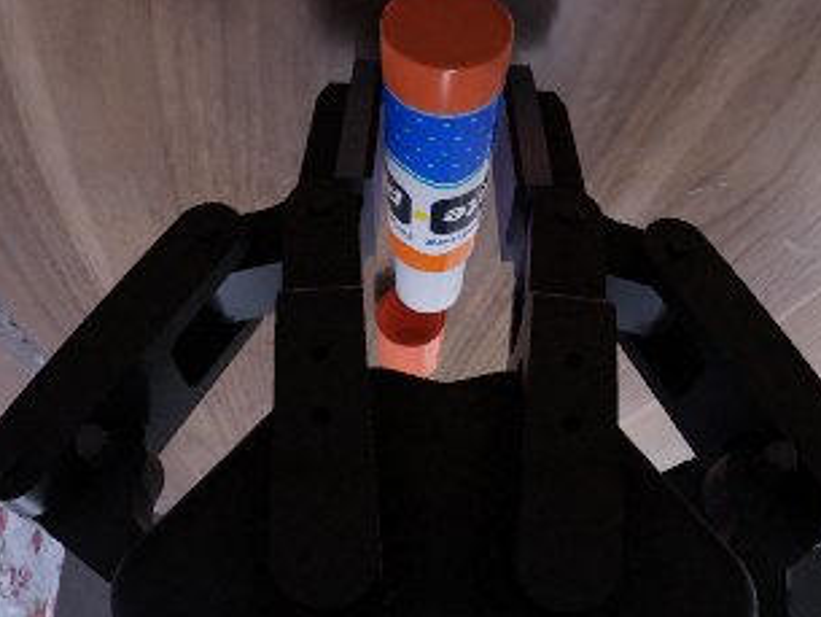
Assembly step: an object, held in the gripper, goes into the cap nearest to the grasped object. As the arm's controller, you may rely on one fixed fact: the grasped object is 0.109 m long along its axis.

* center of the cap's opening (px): (410, 314)
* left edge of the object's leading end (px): (395, 280)
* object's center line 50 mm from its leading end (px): (435, 197)
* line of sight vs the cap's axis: 25°

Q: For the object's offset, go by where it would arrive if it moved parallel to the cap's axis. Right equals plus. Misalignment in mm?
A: 5 mm

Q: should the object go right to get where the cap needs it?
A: no
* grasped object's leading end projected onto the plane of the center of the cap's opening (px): (425, 322)

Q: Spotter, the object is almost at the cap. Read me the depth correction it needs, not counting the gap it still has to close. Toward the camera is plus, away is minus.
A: -3 mm

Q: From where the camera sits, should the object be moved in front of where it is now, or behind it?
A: behind

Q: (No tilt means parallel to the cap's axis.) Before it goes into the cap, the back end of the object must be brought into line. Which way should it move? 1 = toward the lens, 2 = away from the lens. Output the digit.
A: 2

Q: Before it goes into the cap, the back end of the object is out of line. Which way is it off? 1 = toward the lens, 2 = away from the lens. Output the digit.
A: 1
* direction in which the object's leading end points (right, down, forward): [0.00, 0.54, 0.84]
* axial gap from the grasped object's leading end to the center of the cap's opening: 3.0 cm
